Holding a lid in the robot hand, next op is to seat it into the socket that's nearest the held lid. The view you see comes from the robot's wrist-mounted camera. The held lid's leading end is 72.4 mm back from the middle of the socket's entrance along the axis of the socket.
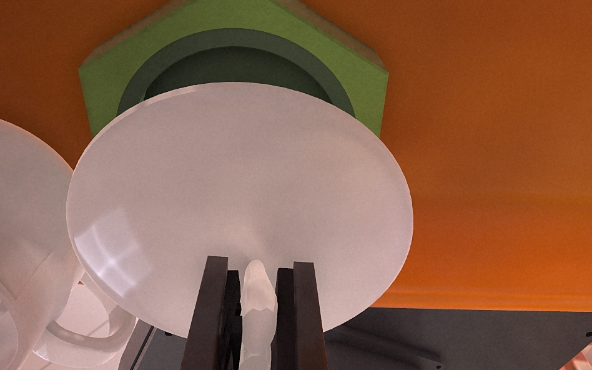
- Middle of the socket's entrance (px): (239, 150)
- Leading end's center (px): (244, 234)
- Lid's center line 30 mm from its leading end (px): (235, 348)
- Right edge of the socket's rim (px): (341, 157)
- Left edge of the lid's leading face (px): (71, 223)
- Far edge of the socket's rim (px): (234, 232)
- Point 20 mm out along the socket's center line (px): (236, 179)
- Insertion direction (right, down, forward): [-0.06, -0.56, 0.83]
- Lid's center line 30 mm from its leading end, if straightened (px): (239, 339)
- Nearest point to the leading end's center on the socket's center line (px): (228, 291)
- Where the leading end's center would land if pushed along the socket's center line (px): (249, 105)

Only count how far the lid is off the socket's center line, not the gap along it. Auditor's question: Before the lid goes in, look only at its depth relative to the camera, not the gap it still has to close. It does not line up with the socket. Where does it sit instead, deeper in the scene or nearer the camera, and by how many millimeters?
Nearer the camera, 17.9 mm

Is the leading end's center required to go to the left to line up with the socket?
Yes

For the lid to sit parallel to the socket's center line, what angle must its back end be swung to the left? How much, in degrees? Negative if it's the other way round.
-1.2

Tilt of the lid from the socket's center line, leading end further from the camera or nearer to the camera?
Nearer

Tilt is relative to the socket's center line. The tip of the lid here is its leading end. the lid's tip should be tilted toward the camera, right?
no
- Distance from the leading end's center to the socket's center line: 0.0181 m
